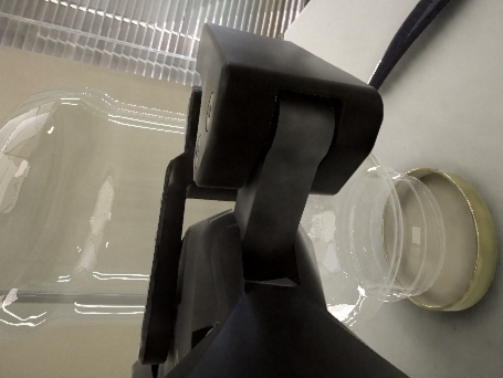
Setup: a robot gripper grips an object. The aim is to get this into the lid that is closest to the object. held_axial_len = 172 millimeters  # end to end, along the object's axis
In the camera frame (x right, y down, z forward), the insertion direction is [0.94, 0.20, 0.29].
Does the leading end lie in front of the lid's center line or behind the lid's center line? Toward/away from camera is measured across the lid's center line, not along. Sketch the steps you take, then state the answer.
Leading end at (402, 231), lid at (421, 233)
Gap along the axis ≈ 3.7 mm
Pushed straight in, it lands at (408, 232)
Its miss has a component of 12.6 px away from the viewer
Scale that way ≈ 1.37 px/mm
Offset = 12.6 / 1.37 = 9.2 mm
So: behind
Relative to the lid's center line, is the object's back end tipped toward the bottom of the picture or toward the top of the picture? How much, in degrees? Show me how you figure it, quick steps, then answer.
Leading end at (402, 231)
50 mm back along its center line: (315, 223)
If it were straight, that would be at (315, 222)
The difference has a component of 1.1 px toward the bottom of the picture
At about 2.21 px/mm, that's 1.1 / 2.21 = 0.5 mm
Its back end leans asin(0.5 / 50) = 1° that way, so its leading end points toward the top of the picture
So: 1° down
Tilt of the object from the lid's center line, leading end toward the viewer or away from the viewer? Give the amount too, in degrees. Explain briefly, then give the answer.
If it were straight, the object would be seen about 52° from end-on
It's seen about 51° from end-on
Its back end leans 52 - 51 = 1° toward the viewer, so its leading end points away from the viewer
So: 1° away
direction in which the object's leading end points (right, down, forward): [0.94, 0.19, 0.29]
